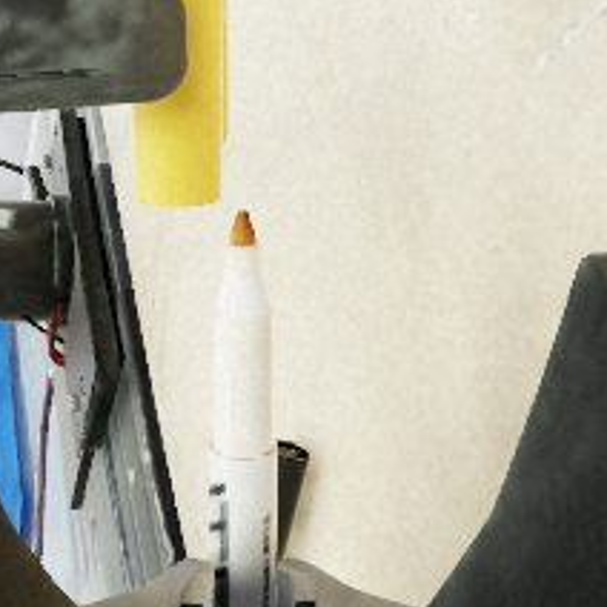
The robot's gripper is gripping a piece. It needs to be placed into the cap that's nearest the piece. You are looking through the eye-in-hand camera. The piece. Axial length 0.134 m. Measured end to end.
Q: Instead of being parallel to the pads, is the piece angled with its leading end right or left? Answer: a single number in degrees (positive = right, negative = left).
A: -0.1

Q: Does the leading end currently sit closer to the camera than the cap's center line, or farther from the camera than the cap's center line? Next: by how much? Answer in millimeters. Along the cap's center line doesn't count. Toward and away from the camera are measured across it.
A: farther, 1.5 mm

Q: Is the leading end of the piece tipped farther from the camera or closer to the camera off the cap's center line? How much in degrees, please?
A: farther, 1.0°

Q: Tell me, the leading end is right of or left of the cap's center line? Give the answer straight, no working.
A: right

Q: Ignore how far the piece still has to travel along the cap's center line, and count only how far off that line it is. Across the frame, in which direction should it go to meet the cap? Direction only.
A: left
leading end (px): (242, 209)
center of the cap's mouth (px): (179, 199)
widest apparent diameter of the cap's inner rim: 73 px
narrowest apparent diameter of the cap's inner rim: 14 px
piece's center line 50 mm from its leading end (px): (242, 538)
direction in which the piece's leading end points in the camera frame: [-0.02, -0.97, -0.24]
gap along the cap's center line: 1.8 mm
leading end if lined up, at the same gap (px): (179, 212)
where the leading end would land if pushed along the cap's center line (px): (242, 195)
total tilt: 1.1°
